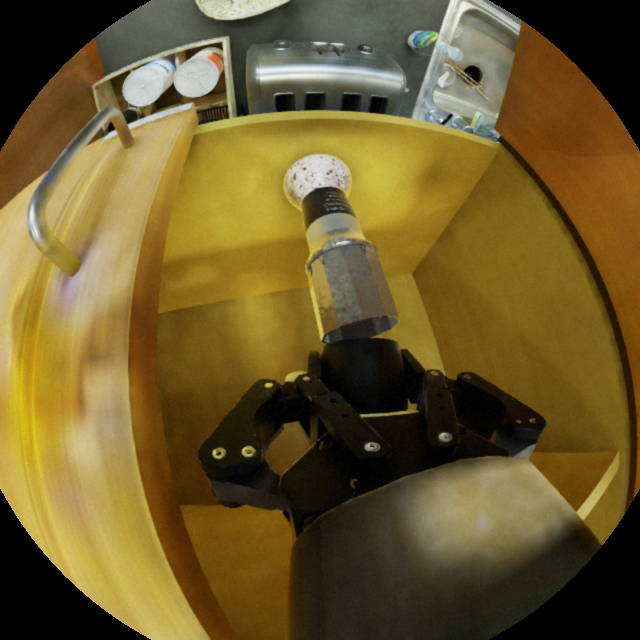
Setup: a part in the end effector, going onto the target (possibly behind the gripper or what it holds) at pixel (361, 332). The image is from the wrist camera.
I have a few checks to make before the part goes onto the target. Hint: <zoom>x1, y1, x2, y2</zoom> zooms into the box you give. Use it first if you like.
<zoom>290, 270, 430, 410</zoom>
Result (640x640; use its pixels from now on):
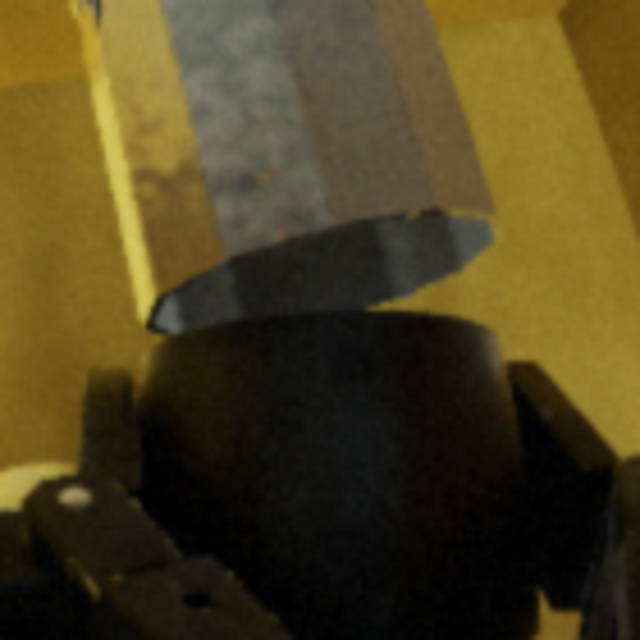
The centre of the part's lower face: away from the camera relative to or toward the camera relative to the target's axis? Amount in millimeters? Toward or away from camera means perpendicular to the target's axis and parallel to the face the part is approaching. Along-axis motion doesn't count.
Hard to tell from this view: probably between 9.0 mm away and 20.0 mm away. I'd look again from closer, or from another side.
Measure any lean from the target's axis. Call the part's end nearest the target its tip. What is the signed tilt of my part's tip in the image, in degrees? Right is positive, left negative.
11.3°
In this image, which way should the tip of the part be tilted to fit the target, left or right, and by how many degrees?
Left, 11.3 degrees
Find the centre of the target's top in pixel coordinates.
(326, 284)
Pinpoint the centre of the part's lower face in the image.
(321, 349)
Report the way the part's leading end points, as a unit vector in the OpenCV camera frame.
[-0.01, -0.95, 0.30]
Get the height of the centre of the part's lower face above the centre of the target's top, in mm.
5.8 mm
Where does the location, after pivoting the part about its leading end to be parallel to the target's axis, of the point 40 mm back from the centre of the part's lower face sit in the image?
(387, 621)
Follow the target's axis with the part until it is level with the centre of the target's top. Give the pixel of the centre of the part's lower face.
(311, 310)
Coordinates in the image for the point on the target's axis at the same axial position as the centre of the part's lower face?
(336, 325)
